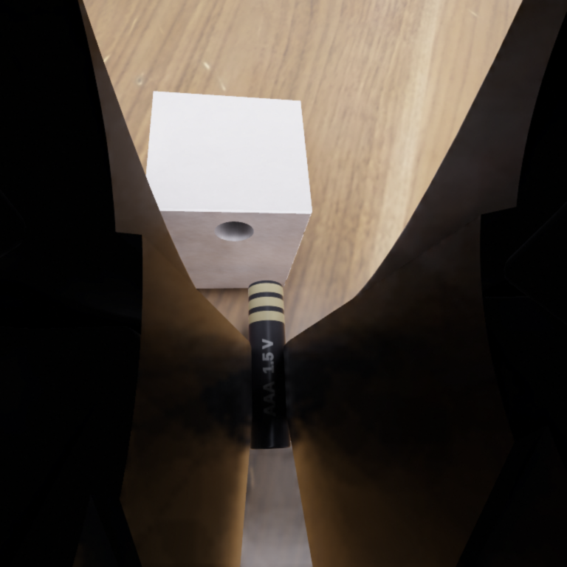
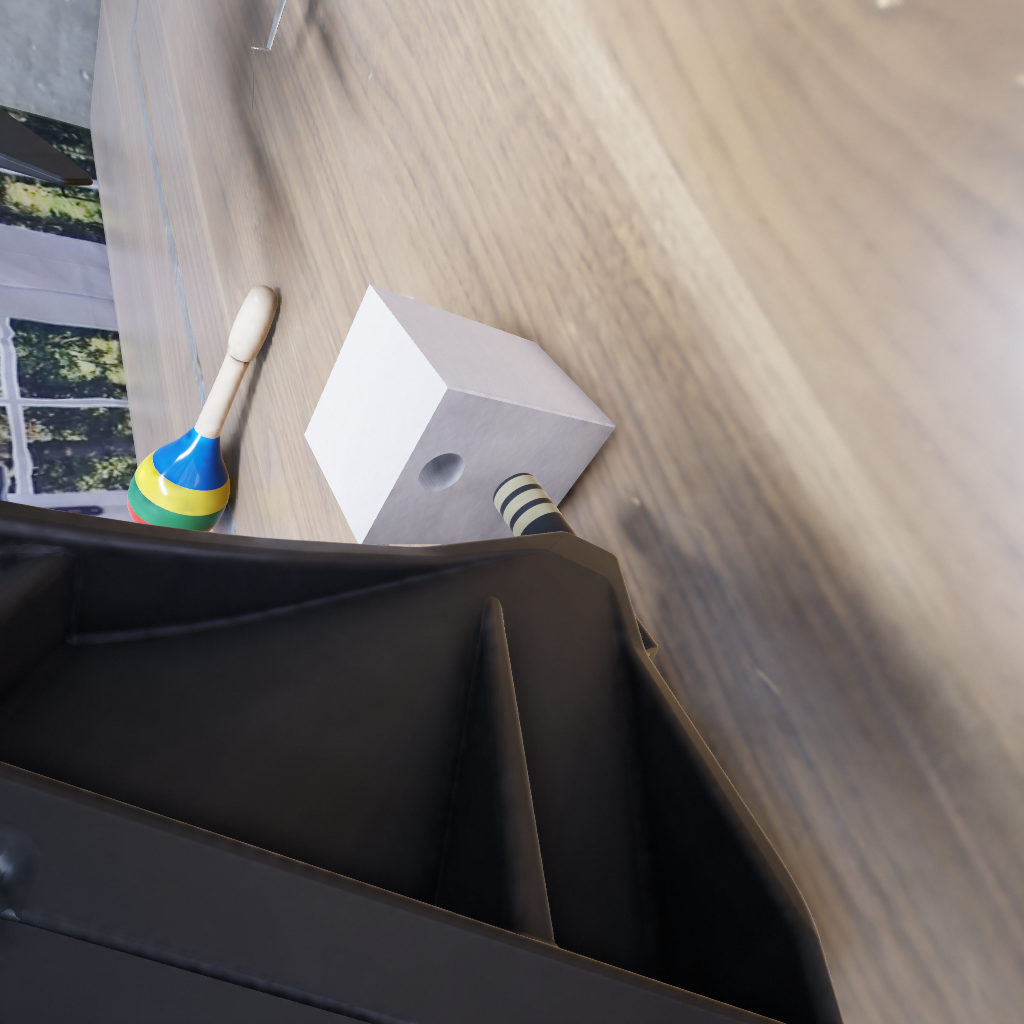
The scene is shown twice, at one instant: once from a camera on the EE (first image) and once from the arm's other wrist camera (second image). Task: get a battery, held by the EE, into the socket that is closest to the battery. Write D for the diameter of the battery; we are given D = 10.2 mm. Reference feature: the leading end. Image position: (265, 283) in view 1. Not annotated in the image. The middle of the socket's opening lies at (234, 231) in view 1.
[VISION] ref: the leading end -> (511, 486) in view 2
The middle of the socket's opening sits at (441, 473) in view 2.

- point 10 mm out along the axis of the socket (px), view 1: (234, 263)
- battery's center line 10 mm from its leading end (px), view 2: (534, 520)
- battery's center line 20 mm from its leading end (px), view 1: (267, 350)
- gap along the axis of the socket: 14 mm
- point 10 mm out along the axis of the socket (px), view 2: (462, 503)

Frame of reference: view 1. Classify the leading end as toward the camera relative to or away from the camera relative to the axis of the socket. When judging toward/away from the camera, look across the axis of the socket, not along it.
away

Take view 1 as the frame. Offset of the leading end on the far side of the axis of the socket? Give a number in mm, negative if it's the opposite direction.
+6

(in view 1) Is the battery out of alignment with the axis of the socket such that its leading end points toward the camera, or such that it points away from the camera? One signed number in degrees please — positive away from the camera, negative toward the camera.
+1
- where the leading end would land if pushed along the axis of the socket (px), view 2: (480, 444)
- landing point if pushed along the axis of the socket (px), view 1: (263, 241)

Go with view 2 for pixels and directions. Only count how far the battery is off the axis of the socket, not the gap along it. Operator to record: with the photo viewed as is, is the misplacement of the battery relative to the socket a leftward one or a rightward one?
Rightward
